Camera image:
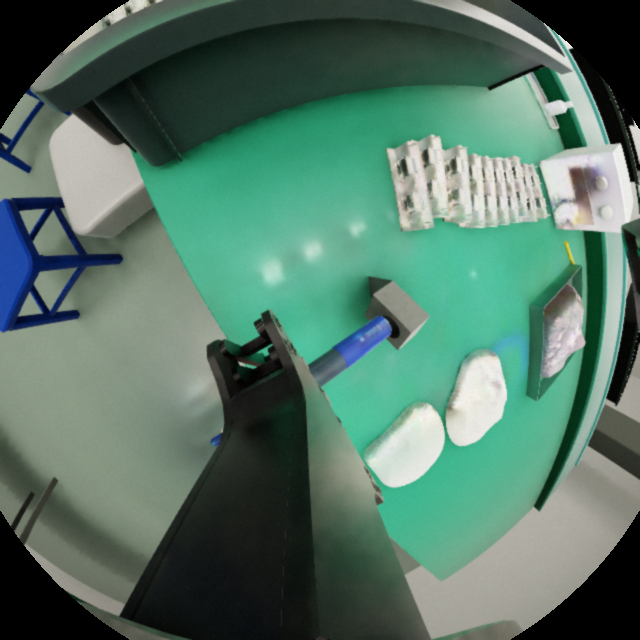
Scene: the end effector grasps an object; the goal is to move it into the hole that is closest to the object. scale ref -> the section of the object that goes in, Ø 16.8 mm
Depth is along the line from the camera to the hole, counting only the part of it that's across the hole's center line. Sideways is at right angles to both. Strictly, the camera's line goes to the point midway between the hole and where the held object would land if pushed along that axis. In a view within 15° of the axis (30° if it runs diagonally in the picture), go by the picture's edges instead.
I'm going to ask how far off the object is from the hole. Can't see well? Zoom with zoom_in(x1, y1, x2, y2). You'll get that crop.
zoom_in(310, 280, 420, 390)
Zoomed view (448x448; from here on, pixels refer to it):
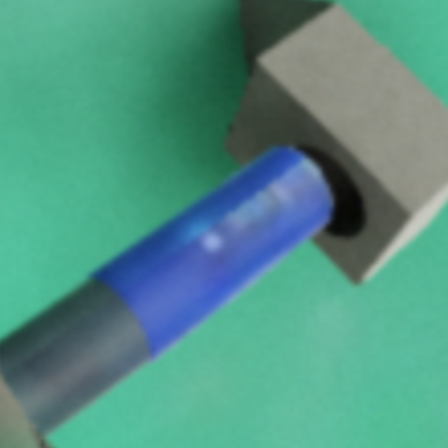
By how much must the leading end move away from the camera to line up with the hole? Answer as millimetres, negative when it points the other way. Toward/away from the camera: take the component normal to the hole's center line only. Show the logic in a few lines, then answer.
Leading end at (302, 183), hole at (324, 192)
Gap along the axis ≈ 9.4 mm
Pushed straight in, it lands at (336, 156)
Its miss has a component of 31.8 px toward the camera
Scale that way ≈ 2.99 px/mm
Offset = 31.8 / 2.99 = 10.6 mm
=> +10.6
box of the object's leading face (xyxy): [269, 143, 336, 223]
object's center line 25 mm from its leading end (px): (198, 261)
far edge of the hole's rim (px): (301, 210)
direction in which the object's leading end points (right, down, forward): [0.79, -0.51, 0.34]
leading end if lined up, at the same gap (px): (291, 219)
